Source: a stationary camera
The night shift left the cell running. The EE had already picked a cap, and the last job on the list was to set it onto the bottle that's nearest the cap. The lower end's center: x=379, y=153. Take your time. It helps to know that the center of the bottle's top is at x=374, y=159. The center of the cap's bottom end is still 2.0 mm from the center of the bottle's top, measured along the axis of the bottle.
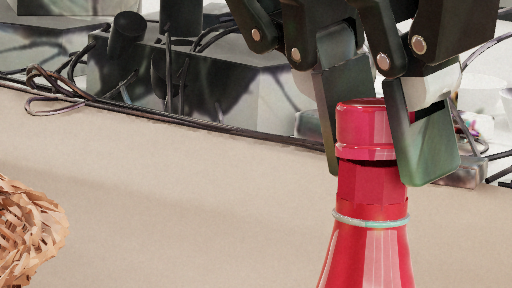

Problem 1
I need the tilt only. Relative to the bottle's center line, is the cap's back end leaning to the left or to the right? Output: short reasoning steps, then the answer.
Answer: Lower end at x=379, y=153
10 mm back along its center line: x=378, y=123
If it were straight, that would be at x=381, y=124
The difference has a component of 2.7 px to the left
At about 3.03 px/mm, that's 2.7 / 3.03 = 0.9 mm
Its back end leans asin(0.9 / 10) = 5° that way, so its lower end points to the right
So: left

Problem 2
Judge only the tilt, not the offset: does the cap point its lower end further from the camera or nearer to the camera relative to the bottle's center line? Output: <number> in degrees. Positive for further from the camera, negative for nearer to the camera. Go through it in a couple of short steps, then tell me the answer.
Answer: Lower end at x=379, y=153
10 mm back along its center line: x=378, y=123
If it were straight, that would be at x=381, y=124
The difference has a component of 0.5 px further from the camera
At about 0.63 px/mm, that's 0.5 / 0.63 = 0.8 mm
Its back end leans asin(0.8 / 10) = 5° that way, so its lower end points nearer to the camera
So: -5

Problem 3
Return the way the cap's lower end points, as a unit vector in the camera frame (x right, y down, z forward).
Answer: [0.03, 0.99, 0.13]

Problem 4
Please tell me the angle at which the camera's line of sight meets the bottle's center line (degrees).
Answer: 77°

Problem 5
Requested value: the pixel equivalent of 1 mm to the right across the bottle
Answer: 3.0

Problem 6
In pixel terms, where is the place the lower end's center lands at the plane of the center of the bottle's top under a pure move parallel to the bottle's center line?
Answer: x=379, y=159
